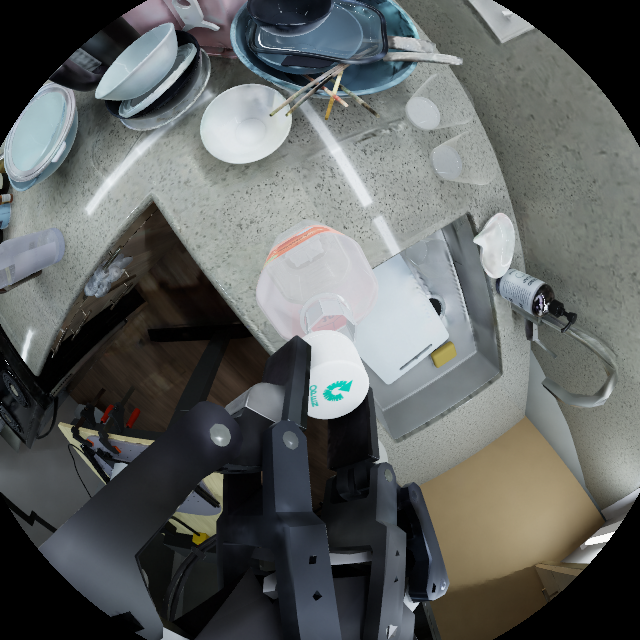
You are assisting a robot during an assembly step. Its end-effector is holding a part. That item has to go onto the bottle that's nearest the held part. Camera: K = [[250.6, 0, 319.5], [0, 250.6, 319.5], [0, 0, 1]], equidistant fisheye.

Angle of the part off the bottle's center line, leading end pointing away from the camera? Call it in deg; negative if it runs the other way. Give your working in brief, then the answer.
If it were straight, the part would be seen about 36° from end-on
It's seen about 35° from end-on
Its rear end leans 36 - 35 = 1° toward the camera, so its leading end points away from the camera
Answer: 1

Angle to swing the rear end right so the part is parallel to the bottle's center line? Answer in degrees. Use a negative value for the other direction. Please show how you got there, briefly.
Leading end at x=322, y=361
20 mm back along its center line: x=332, y=388
If it were straight, that would be at x=328, y=390
The difference has a component of 4.1 px right
At about 2.52 px/mm, that's 4.1 / 2.52 = 1.6 mm
Its rear end leans asin(1.6 / 20) = 5° that way, so its leading end points left
Answer: -5

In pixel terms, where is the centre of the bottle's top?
x=333, y=335

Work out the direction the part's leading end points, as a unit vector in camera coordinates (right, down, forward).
[-0.19, -0.40, 0.90]

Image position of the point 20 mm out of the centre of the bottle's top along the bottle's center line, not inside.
x=340, y=356

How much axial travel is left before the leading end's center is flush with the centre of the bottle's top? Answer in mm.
19.8 mm
